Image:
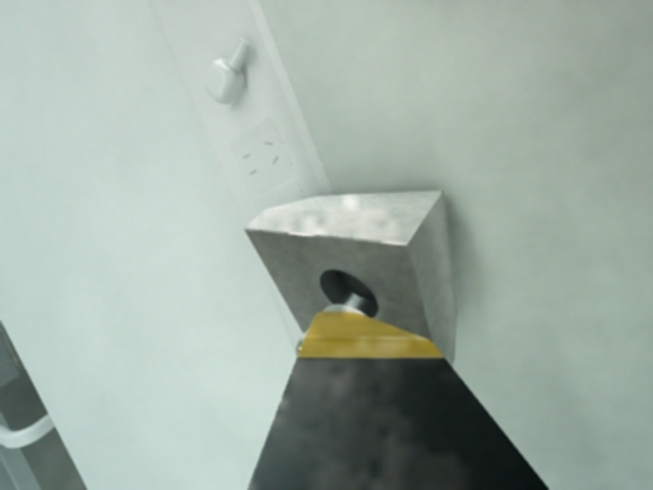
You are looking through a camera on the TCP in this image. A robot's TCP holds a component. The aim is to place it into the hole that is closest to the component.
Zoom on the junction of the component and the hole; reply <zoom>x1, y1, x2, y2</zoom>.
<zoom>270, 190, 480, 400</zoom>
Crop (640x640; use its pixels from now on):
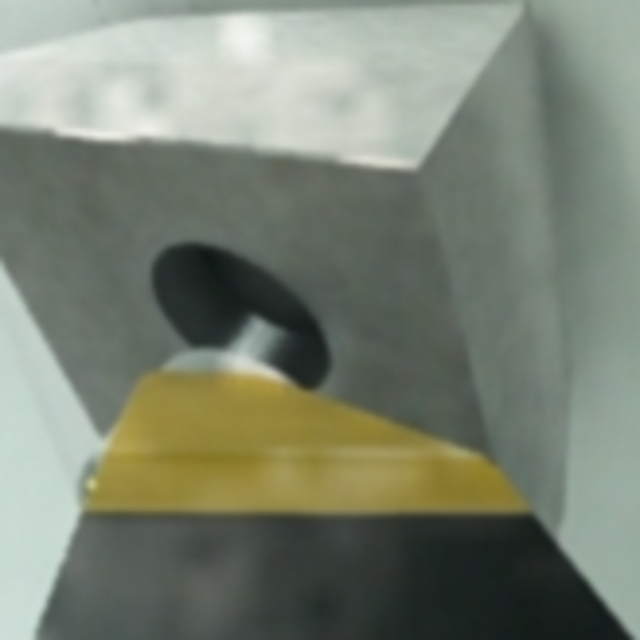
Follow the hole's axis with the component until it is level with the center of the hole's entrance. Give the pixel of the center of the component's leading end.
(301, 346)
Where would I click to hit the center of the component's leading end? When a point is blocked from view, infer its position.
(250, 425)
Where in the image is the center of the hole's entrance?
(236, 321)
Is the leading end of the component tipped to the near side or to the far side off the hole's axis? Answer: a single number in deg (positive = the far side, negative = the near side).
8
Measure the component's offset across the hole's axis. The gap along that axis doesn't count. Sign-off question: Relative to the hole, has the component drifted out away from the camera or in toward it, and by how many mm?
In toward the camera, 4 mm
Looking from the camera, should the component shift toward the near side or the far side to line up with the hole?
Far side
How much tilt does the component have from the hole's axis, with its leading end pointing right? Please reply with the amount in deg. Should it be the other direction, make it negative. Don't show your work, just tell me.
0
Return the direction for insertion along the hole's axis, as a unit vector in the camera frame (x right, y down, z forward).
[0.54, -0.60, 0.58]
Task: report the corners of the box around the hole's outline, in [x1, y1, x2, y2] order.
[151, 243, 330, 394]
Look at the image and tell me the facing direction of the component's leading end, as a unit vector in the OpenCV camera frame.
[0.50, -0.51, 0.69]
